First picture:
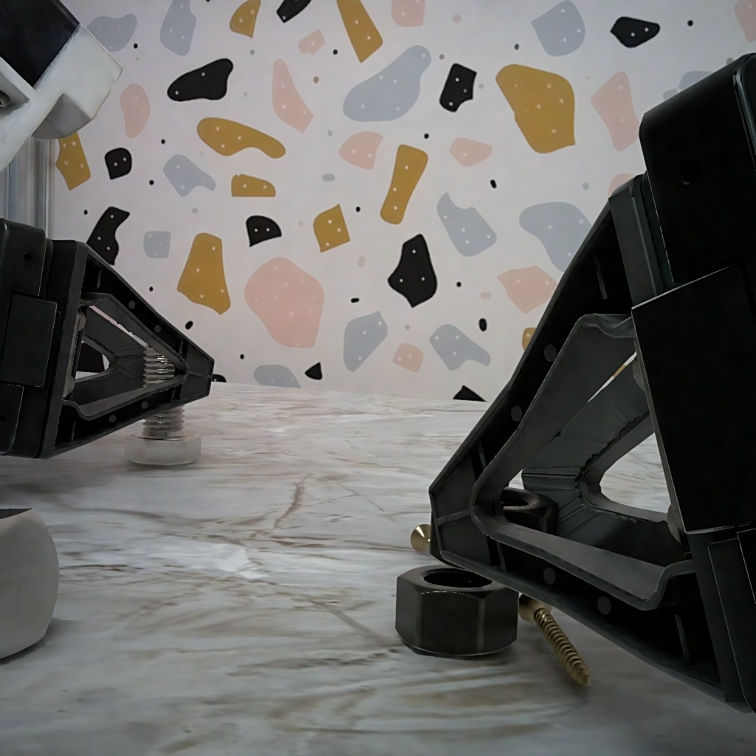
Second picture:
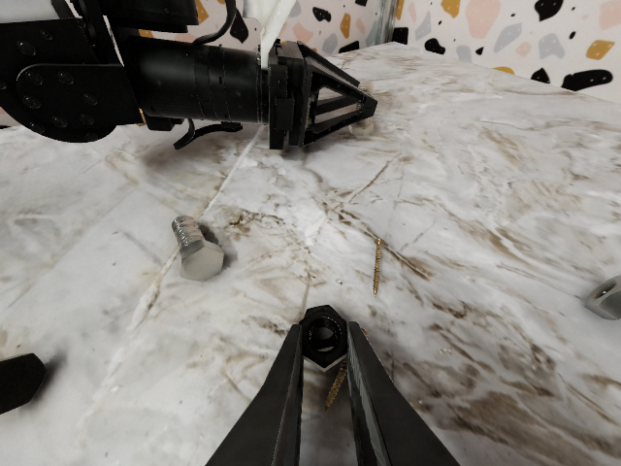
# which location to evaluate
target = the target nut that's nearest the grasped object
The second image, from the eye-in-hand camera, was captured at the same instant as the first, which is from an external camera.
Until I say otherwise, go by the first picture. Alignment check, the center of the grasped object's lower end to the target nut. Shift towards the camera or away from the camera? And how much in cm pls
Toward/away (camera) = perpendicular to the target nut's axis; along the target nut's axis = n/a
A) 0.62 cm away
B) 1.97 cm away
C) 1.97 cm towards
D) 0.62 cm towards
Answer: A
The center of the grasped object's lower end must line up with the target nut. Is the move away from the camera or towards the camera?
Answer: Away
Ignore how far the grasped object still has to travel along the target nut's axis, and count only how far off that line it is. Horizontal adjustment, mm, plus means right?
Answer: -6.3 mm
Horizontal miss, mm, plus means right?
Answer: 6.3 mm
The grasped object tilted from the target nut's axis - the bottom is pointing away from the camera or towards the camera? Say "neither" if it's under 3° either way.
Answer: neither
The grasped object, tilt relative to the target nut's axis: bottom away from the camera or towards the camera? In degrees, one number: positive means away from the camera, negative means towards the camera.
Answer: 2
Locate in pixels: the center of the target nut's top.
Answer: (457, 577)
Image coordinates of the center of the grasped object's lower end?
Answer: (492, 559)
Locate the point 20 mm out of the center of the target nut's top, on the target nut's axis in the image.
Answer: (462, 473)
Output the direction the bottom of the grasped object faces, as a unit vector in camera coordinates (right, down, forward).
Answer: [-0.05, 0.99, 0.11]
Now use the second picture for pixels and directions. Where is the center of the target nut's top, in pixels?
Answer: (322, 325)
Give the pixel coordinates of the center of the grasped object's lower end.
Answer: (323, 341)
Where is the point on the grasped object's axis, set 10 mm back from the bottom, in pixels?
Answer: (323, 336)
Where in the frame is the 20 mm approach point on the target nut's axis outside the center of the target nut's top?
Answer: (321, 310)
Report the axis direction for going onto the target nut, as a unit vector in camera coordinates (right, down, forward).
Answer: [0.04, 0.63, 0.77]
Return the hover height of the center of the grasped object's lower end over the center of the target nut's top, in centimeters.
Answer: 0.52
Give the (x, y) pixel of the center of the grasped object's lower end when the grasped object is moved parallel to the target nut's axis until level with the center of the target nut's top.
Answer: (323, 344)
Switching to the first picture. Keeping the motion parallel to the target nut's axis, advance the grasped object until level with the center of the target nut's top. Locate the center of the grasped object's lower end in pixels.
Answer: (491, 587)
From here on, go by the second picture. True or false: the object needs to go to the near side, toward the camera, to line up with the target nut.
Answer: False
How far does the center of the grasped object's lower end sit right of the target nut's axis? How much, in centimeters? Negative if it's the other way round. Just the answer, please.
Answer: 0.05
